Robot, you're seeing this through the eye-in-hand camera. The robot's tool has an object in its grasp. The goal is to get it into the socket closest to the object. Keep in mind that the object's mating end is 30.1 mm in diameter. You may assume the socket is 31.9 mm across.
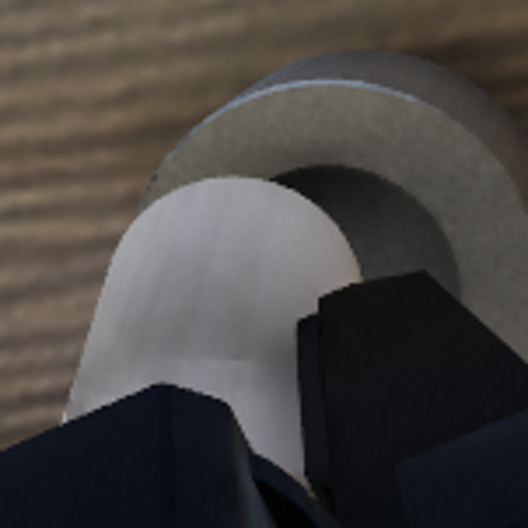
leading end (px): [233, 303]
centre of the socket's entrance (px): [331, 292]
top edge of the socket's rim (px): [332, 164]
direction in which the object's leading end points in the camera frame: [0.01, -0.23, 0.97]
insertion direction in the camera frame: [0.21, -0.20, 0.96]
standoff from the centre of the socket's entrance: 17.0 mm
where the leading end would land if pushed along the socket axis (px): [262, 269]

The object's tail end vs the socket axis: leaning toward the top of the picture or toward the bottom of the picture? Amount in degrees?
down, 1°

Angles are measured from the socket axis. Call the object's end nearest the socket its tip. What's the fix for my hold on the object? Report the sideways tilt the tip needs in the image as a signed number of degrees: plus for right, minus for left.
11°

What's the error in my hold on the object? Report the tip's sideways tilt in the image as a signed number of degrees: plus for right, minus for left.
-11°

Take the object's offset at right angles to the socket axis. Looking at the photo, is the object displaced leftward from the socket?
Yes

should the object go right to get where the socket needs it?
yes

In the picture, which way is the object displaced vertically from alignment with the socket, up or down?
Up

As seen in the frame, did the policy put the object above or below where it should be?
Above
